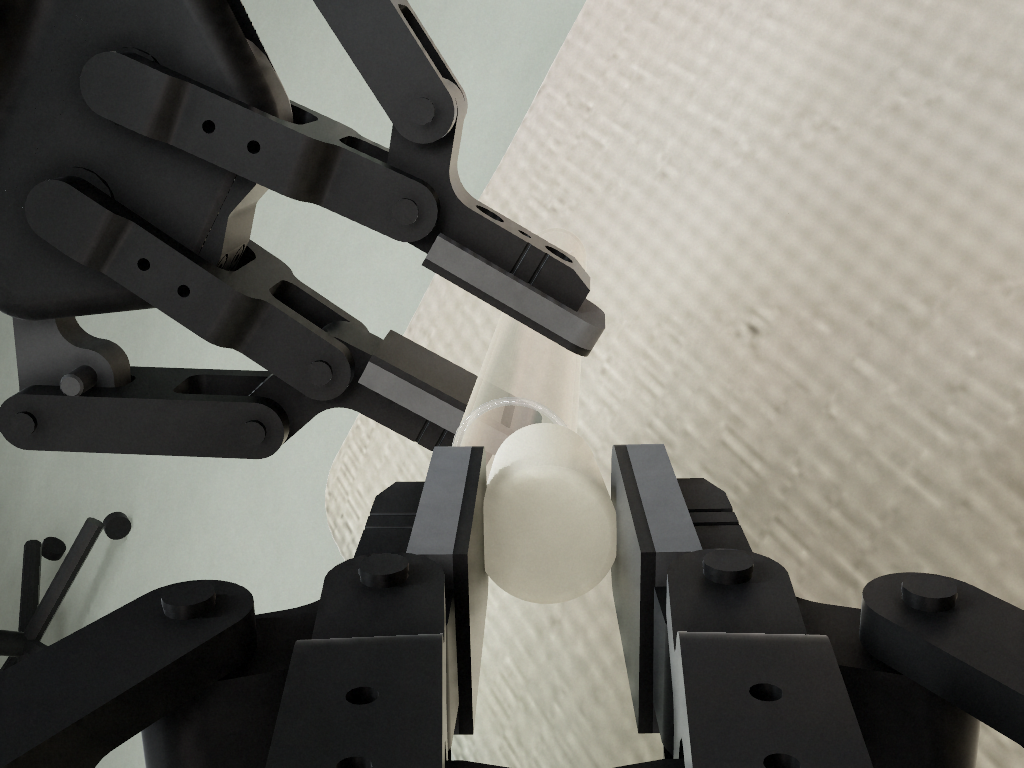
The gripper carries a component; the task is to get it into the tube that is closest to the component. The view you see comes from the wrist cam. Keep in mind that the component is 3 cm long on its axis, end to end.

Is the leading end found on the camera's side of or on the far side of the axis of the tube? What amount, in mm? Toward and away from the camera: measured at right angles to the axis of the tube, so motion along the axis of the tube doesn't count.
Camera's side, 1 mm
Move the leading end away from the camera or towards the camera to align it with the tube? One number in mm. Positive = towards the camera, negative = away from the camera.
-1
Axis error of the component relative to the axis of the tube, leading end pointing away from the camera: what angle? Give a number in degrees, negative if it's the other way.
3
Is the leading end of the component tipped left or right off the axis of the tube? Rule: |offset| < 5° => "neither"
neither
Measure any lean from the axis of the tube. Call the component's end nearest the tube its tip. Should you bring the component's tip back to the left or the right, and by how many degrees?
The right, 3°
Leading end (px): [544, 471]
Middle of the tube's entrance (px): [513, 458]
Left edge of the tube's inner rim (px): [459, 448]
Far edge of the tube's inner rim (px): [504, 509]
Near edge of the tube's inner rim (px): [522, 406]
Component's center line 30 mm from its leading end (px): [547, 538]
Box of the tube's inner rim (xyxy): [459, 406, 567, 509]
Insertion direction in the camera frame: [0.07, -0.27, 0.96]
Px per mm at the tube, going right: 6.2
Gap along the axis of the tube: 7 mm
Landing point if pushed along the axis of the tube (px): [546, 457]
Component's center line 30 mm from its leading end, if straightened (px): [533, 549]
